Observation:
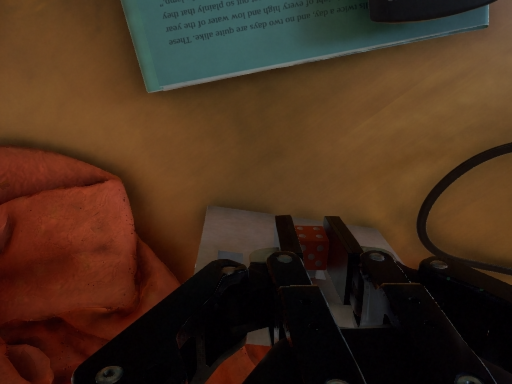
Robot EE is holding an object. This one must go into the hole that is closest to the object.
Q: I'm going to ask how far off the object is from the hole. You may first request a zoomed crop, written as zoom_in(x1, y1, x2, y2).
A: zoom_in(250, 220, 350, 320)
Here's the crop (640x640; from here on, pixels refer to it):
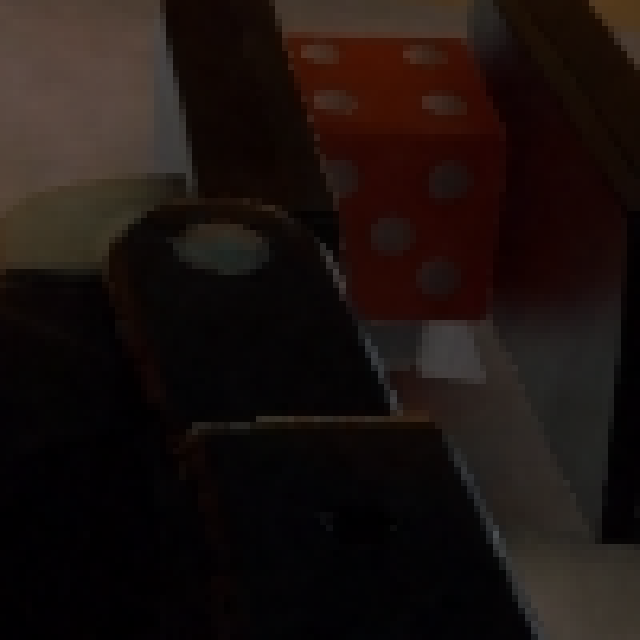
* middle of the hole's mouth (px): [353, 305]
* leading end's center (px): [363, 268]
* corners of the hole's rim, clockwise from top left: [228, 233], [442, 261], [489, 383], [255, 354]
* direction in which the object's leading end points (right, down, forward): [-0.04, 0.94, 0.35]
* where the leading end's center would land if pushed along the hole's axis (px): [352, 317]
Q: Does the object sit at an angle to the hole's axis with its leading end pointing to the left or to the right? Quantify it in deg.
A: right, 6.9°
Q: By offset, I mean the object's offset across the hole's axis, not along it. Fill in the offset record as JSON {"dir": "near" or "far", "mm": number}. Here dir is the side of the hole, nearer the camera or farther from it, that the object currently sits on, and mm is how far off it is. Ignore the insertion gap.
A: {"dir": "near", "mm": 1.7}
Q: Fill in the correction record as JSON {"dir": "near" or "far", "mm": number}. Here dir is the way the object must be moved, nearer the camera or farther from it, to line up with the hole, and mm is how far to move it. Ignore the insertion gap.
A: {"dir": "far", "mm": 1.7}
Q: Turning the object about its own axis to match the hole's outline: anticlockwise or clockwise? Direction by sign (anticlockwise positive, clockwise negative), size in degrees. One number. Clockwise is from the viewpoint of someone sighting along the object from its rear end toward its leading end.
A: 1.1
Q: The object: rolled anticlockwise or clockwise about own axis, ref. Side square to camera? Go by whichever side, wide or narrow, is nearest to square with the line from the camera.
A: anticlockwise
